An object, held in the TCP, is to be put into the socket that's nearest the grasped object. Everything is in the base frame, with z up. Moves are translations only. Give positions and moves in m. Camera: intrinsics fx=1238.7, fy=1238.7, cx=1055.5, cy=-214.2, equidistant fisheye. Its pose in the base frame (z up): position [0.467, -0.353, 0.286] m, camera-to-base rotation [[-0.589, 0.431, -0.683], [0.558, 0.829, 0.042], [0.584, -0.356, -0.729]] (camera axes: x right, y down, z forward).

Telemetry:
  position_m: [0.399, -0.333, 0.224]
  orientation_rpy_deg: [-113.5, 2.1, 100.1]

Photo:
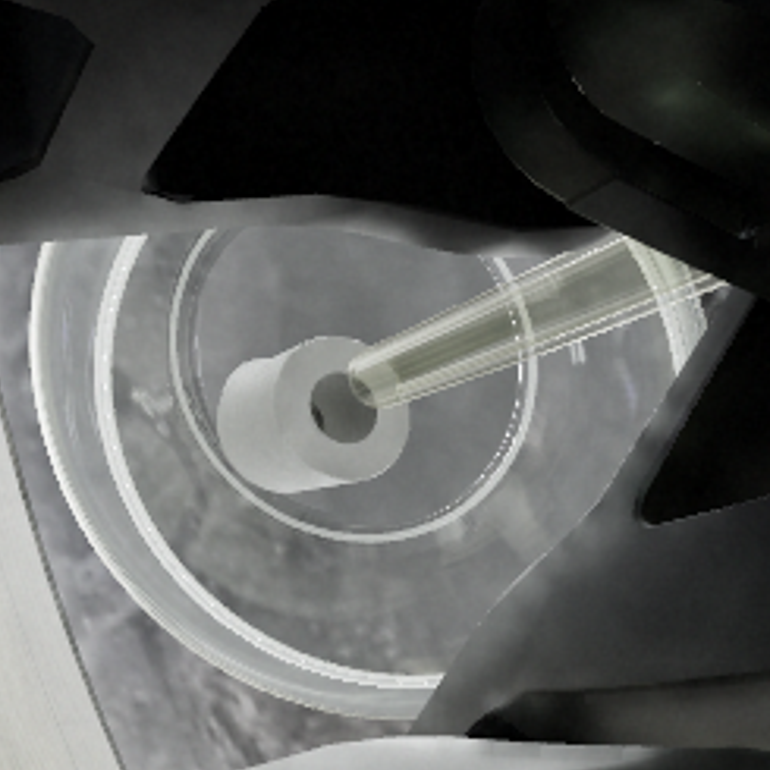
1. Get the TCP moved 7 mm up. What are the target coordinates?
[0.399, -0.333, 0.231]

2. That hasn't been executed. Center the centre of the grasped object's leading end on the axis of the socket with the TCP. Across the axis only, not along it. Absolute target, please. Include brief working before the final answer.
Now at [0.399, -0.333, 0.224]
Move by [0.007, 0.000, 0.003]
x: 0.399 + 0.007 = 0.406
y: -0.333 + 0.000 = -0.333
z: 0.224 + 0.003 = 0.227
Answer: [0.406, -0.333, 0.227]
